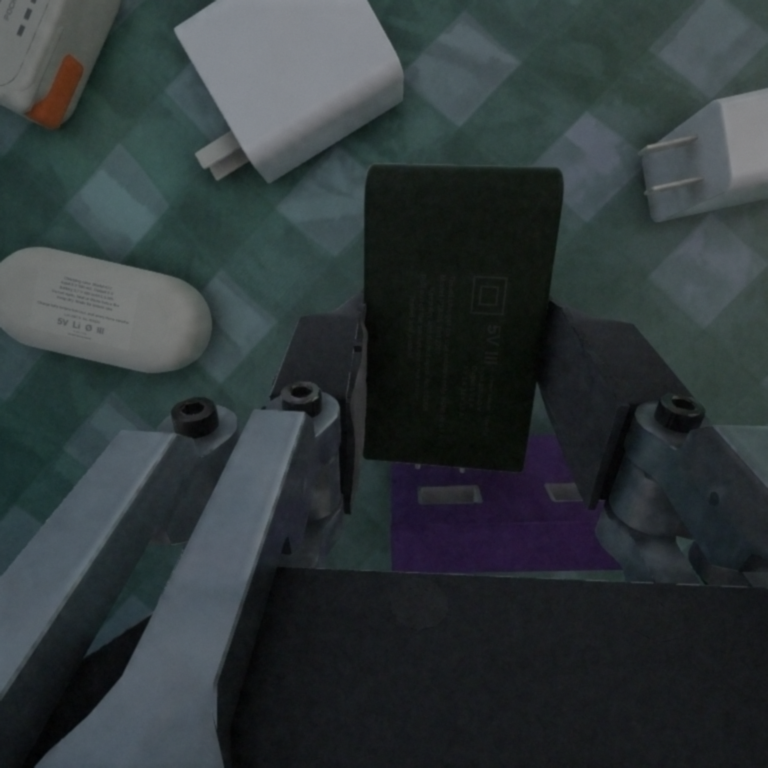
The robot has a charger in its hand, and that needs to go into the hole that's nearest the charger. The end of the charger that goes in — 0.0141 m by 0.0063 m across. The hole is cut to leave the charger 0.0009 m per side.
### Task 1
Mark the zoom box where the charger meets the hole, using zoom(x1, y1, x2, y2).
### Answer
zoom(310, 300, 600, 590)
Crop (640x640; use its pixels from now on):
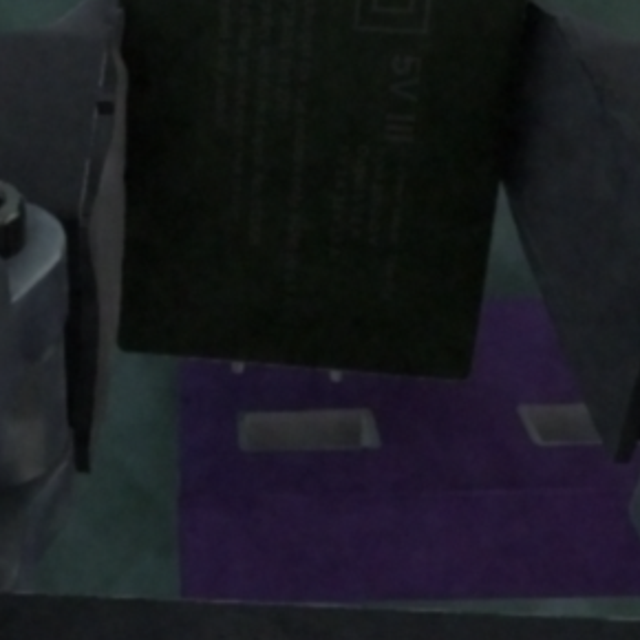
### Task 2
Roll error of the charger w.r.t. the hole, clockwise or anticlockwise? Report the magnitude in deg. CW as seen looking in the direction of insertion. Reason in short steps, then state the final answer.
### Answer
Across its leading end, its midline runs from [233, 362] to [340, 371]
Matched to the hole, that would run from [233, 365] to [340, 368]
So it's rolled about 7° clockwise
Final answer: 7° clockwise
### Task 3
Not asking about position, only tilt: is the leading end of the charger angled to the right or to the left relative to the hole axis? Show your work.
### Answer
Leading end at [286, 366]
30 mm back along its center line: [302, 152]
If it were straight, that would be at [288, 152]
The difference has a component of 14.2 px to the right
At about 8.31 px/mm, that's 14.2 / 8.31 = 1.7 mm
Its rear end leans asin(1.7 / 30) = 3° that way, so its leading end points to the left
Final answer: left
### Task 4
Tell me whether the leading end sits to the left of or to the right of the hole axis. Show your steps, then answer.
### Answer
Leading end at [286, 366], hole at [306, 429]
Gap along the axis ≈ 7.8 mm
Pushed straight in, it lands at [286, 417]
Its miss has a component of 20.7 px to the left
Scale that way ≈ 7.6 px/mm
Offset = 20.7 / 7.6 = 2.7 mm
Final answer: left
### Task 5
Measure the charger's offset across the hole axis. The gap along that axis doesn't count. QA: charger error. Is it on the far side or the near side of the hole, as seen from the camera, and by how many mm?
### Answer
Far side, 2.6 mm
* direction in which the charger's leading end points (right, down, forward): [-0.02, 0.93, 0.38]
